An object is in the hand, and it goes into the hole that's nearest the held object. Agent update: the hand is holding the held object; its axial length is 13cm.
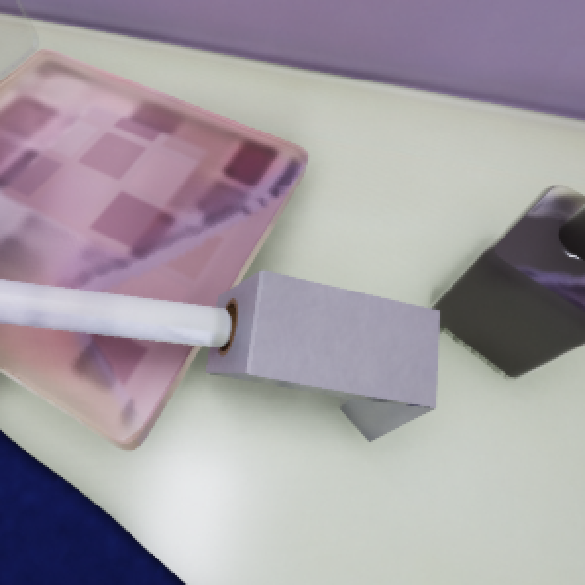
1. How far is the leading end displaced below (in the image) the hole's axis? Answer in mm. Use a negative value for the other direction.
0

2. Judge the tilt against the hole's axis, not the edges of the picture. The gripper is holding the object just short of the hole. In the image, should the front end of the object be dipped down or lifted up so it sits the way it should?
down

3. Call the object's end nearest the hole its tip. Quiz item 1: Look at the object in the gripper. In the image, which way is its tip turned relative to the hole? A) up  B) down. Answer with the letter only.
A

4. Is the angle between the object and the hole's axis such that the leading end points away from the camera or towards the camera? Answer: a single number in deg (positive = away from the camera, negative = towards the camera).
0
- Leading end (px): (227,329)
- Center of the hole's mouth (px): (227,327)
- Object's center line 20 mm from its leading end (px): (120,315)
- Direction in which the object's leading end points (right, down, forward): [0.97, 0.13, 0.19]
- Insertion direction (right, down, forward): [0.96, 0.21, 0.19]

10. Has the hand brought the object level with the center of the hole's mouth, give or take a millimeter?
Yes
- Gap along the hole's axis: 0 mm
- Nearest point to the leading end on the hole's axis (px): (225,326)
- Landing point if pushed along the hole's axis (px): (229,329)
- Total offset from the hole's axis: 2 mm
